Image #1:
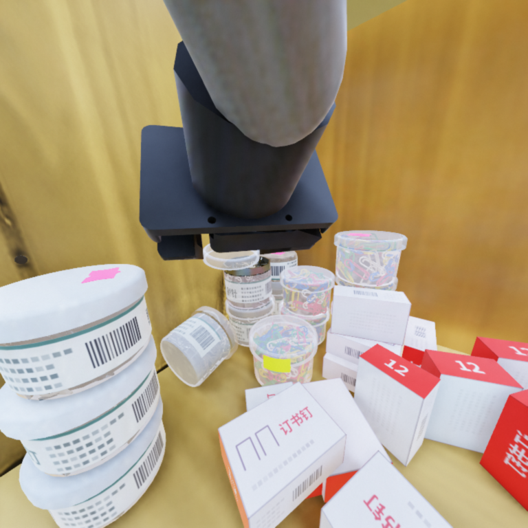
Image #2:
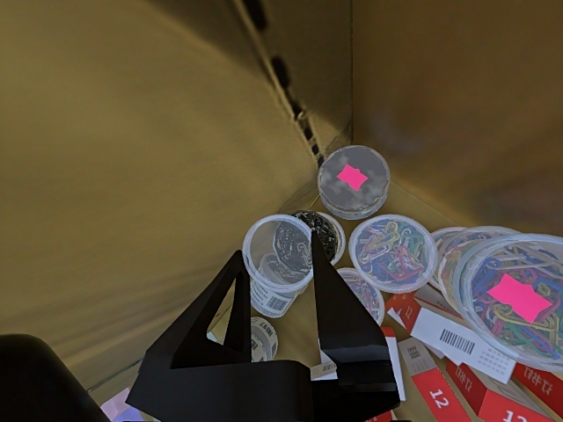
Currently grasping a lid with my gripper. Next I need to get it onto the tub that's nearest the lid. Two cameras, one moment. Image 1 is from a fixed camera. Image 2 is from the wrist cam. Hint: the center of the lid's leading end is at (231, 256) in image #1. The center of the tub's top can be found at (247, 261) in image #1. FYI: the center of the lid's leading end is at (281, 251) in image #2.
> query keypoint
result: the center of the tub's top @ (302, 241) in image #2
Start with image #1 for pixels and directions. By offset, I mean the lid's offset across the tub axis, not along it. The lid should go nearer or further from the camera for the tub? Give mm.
Further, 5.7 mm.
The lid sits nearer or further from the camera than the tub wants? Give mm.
Nearer, 5.7 mm.
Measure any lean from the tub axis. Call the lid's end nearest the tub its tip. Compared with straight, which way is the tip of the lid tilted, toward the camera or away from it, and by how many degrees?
Away from the camera, 10.0°
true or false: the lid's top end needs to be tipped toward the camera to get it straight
false
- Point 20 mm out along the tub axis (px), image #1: (245, 242)
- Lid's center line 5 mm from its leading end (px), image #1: (231, 252)
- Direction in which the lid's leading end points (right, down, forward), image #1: [-0.04, 0.89, 0.45]
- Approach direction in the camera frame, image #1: [0.04, 0.95, 0.30]
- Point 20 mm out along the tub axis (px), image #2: (295, 242)
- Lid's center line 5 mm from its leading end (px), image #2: (279, 253)
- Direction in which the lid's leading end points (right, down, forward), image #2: [0.26, -0.06, 0.96]
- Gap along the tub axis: 7.7 mm
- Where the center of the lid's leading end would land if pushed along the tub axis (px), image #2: (284, 250)
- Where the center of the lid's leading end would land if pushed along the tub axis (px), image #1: (232, 264)
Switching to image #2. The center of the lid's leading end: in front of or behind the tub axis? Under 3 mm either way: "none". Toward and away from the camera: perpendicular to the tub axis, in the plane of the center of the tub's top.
Behind
